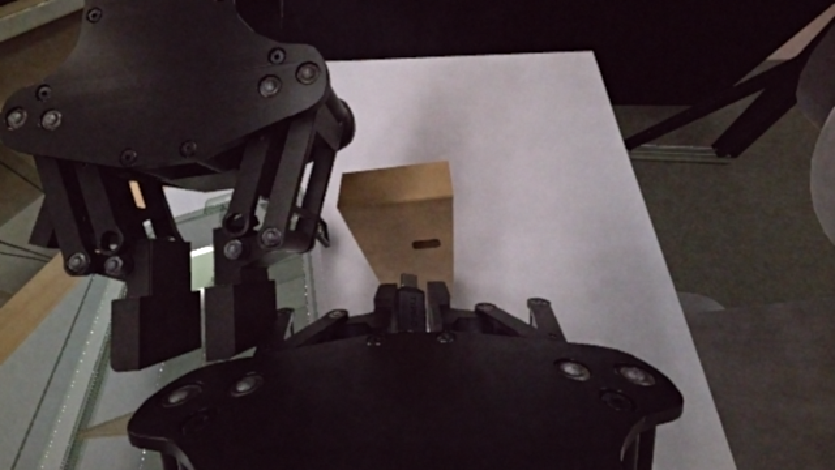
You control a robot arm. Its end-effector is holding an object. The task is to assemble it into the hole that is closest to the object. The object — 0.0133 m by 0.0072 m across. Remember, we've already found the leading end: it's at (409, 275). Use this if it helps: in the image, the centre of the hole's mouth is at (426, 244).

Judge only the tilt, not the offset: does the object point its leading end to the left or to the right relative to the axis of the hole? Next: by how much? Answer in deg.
0°
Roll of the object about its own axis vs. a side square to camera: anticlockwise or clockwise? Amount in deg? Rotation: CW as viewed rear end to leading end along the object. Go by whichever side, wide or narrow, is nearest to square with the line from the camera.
Clockwise, 24°
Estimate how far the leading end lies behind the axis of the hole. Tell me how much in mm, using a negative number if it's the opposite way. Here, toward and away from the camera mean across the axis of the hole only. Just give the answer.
-4
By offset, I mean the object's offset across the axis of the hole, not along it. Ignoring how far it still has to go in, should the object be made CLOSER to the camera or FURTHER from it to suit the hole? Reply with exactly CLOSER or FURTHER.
FURTHER
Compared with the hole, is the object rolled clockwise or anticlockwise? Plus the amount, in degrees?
Clockwise, 32°
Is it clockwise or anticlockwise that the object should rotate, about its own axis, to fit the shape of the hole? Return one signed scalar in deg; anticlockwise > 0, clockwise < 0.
32
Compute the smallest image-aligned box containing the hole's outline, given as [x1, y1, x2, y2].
[411, 238, 440, 249]
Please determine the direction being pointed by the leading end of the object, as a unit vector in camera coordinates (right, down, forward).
[-0.04, -0.83, 0.56]
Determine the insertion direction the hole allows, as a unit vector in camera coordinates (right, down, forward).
[-0.04, -0.83, 0.56]
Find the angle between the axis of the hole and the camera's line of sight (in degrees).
58°
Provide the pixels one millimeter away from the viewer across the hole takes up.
1.0
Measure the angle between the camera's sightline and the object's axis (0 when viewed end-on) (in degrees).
64°
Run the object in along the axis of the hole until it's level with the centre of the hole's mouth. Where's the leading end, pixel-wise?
(408, 241)
